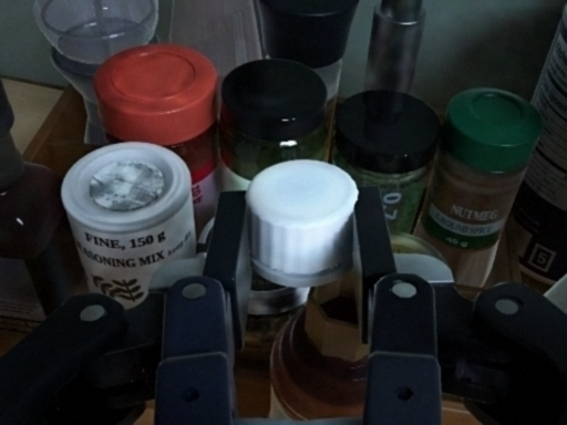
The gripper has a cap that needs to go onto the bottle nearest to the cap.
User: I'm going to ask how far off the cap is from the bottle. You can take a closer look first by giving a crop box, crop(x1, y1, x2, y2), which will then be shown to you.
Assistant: crop(110, 50, 450, 390)
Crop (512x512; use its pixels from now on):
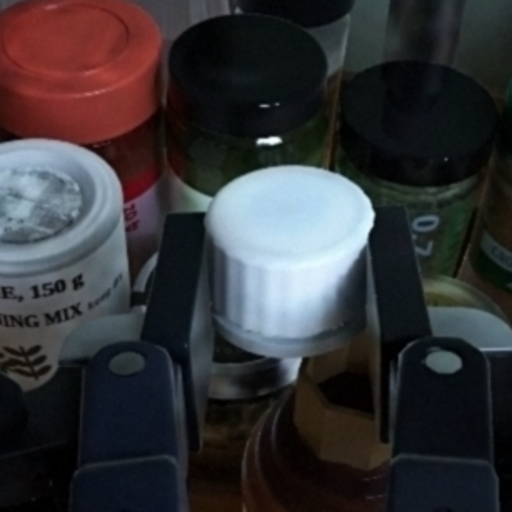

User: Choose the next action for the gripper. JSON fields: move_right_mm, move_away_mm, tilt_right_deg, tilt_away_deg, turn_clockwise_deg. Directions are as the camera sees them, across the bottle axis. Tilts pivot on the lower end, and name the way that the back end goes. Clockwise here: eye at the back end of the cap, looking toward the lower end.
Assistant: {"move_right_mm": 14.5, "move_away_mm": 0.3, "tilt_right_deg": 5, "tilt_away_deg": -7, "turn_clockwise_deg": 0}

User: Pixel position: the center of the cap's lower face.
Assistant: (290, 298)

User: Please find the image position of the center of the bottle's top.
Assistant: (363, 364)

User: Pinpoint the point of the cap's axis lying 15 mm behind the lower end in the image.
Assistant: (288, 230)

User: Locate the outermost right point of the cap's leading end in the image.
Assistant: (377, 303)

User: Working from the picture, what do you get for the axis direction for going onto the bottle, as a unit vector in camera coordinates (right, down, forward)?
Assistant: [-0.03, 0.69, 0.72]

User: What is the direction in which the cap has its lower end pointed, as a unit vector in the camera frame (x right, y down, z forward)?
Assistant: [0.04, 0.78, 0.62]

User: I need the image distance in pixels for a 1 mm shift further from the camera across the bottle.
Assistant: 4.3

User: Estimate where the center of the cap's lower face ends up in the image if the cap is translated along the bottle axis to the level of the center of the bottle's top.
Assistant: (286, 356)
